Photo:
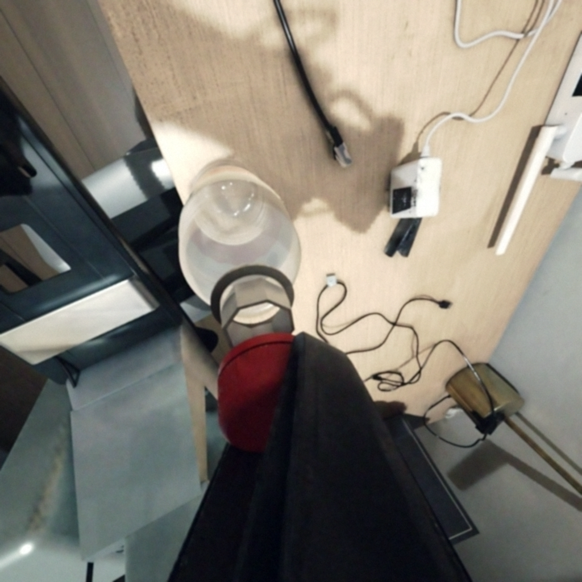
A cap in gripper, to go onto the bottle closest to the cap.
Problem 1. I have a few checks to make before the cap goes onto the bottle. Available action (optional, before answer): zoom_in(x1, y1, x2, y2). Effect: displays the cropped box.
zoom_in(180, 270, 340, 430)
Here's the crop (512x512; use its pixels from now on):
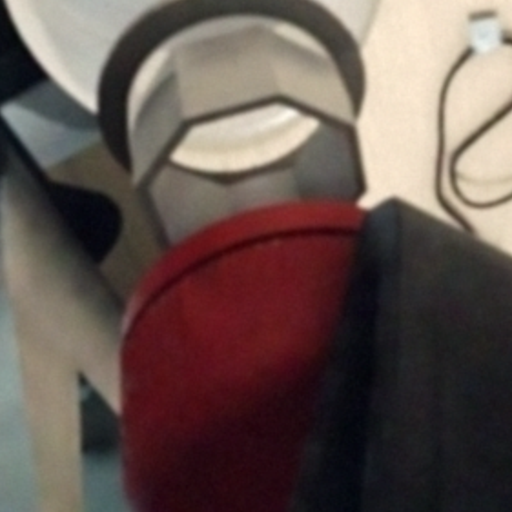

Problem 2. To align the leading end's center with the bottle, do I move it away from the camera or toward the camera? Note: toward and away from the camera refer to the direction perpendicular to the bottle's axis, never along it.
Toward

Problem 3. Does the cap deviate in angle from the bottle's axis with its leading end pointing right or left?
Right

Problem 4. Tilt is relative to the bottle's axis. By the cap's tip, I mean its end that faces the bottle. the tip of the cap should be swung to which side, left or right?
left

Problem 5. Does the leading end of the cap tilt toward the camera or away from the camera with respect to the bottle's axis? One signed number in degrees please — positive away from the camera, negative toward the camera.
2

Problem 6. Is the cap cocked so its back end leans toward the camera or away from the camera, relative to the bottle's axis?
Toward
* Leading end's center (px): (288, 321)
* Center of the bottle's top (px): (258, 190)
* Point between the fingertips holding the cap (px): (328, 369)
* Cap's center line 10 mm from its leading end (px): (306, 414)
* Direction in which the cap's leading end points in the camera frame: [-0.22, -0.53, 0.82]
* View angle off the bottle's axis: 44 deg
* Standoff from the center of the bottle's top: 14.6 mm
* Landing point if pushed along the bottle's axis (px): (263, 215)
